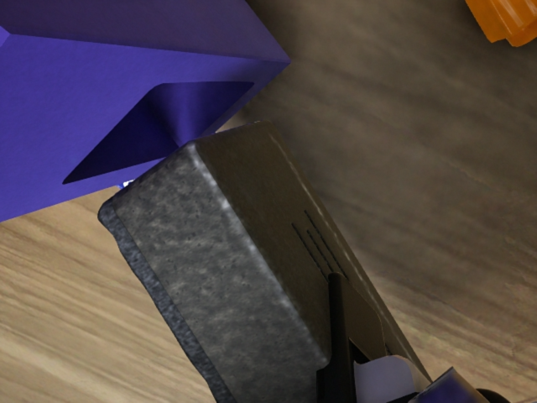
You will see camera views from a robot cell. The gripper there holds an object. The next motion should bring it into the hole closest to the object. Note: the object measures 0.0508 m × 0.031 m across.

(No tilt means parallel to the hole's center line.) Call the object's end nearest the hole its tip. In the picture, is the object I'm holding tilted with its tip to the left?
No

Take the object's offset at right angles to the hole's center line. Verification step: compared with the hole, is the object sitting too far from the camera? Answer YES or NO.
YES

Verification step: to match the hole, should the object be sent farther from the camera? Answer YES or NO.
NO

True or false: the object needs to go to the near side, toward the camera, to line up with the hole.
True

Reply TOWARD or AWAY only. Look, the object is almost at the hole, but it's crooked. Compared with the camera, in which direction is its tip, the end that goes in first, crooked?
TOWARD

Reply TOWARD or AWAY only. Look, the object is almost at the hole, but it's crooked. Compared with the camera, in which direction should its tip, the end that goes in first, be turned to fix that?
AWAY
